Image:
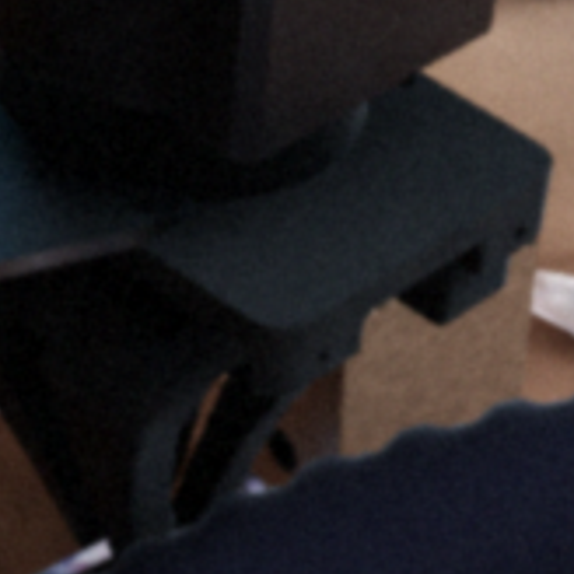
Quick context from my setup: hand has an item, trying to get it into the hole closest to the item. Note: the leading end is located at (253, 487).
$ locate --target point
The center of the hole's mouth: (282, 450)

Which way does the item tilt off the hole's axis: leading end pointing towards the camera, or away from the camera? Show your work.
If it were straight, the item would be seen about 63° from end-on
It's seen about 48° from end-on
Its back end leans 63 - 48 = 15° towards the camera, so its leading end points away from the camera
=> away

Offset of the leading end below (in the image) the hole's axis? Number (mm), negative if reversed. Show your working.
Leading end at (253, 487), hole at (282, 450)
Gap along the axis ≈ 5.5 mm
Pushed straight in, it lands at (278, 475)
Its miss has a component of 21.5 px down in the image
Scale that way ≈ 5.57 px/mm
Offset = 21.5 / 5.57 = 3.9 mm
=> 3.9

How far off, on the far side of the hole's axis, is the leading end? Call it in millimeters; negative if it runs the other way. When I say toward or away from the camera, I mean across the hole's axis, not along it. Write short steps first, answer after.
Leading end at (253, 487), hole at (282, 450)
Gap along the axis ≈ 5.5 mm
Pushed straight in, it lands at (278, 475)
Its miss has a component of 13.8 px away from the camera
Scale that way ≈ 2.64 px/mm
Offset = 13.8 / 2.64 = 5.2 mm
=> 5.2

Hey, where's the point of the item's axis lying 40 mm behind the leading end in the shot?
(96, 568)

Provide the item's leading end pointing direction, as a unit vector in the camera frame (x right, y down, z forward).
[0.57, -0.32, 0.76]

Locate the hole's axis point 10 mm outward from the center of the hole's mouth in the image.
(236, 471)
